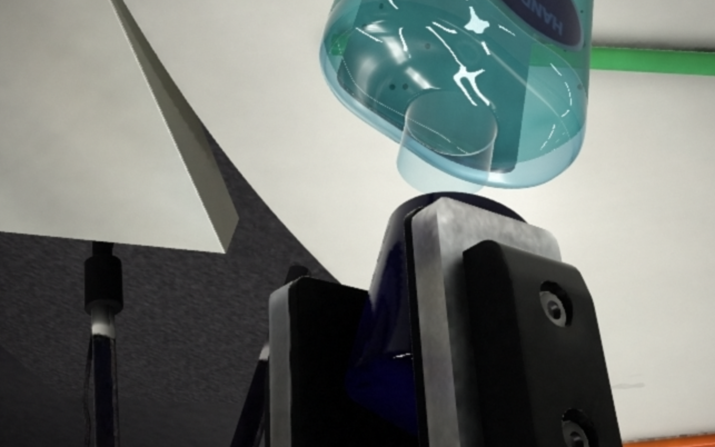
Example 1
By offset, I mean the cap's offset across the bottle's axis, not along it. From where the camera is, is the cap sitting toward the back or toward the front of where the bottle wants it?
front
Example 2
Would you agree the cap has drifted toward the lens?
Yes
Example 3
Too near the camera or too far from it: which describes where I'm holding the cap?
Too near the camera.
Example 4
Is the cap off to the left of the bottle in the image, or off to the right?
It's off to the right.
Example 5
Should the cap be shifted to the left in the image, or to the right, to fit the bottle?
It should be shifted to the left.
